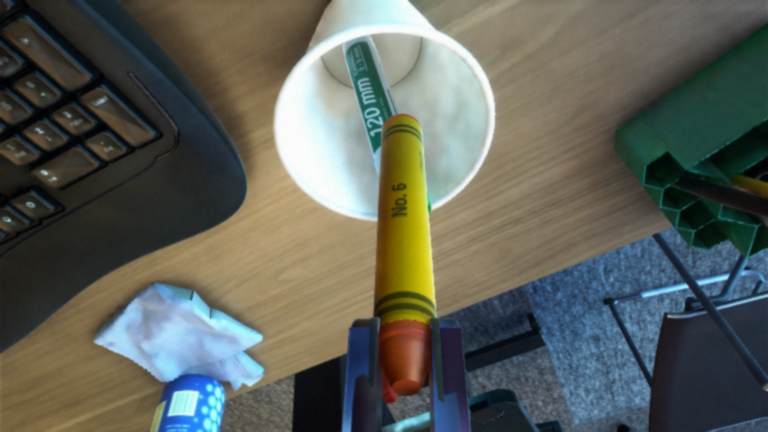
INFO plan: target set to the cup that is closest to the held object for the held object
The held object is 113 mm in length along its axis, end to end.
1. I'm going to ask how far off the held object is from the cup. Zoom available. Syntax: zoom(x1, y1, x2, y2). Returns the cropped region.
zoom(230, 0, 610, 380)
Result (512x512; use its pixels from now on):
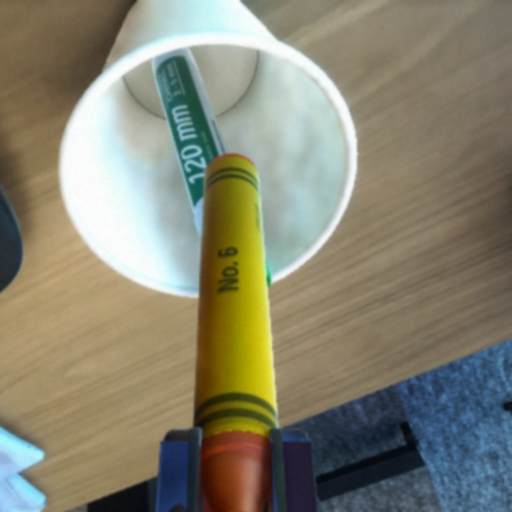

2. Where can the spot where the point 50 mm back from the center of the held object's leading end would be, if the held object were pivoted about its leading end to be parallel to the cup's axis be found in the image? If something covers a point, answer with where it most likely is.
(253, 281)

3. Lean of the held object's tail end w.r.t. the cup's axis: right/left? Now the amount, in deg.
left, 5°

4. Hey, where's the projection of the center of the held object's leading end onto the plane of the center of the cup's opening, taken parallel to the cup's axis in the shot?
(230, 171)

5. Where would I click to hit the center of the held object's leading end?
(231, 176)

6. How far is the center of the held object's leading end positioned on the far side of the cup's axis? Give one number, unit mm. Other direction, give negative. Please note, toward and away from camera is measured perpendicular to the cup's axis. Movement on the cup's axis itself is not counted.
-2

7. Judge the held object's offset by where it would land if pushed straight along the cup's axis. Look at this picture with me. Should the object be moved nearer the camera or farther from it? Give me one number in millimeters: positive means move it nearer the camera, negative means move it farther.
-2 mm

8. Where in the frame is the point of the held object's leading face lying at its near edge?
(227, 152)

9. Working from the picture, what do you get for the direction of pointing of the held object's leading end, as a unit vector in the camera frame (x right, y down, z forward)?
[0.02, -0.63, 0.77]

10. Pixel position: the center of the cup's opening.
(211, 182)

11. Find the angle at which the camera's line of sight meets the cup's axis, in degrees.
30°

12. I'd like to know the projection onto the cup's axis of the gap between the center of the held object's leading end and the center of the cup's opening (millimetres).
3 mm
